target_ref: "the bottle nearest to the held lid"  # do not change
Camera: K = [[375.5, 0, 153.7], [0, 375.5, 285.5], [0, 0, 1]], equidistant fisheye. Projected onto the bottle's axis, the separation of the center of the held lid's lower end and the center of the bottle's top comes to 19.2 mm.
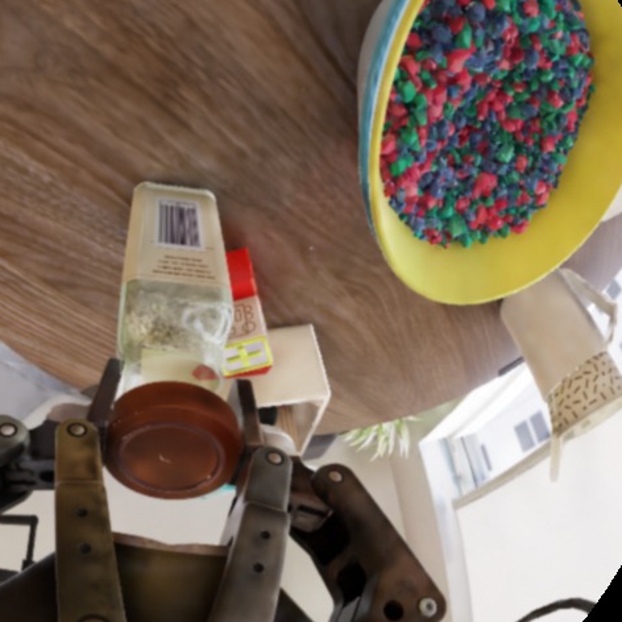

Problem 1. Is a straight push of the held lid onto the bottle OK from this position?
Not yet. Swing the held lid's back end 3° right and 24° away from the camera, pivoting on its leading end. Then slide it straight on.
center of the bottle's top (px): (171, 384)
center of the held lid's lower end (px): (171, 433)
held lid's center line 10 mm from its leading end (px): (170, 455)
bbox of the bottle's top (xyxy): [118, 354, 224, 407]
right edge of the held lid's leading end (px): (239, 434)
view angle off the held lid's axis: 44°
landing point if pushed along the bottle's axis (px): (172, 385)
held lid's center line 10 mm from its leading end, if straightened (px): (171, 461)
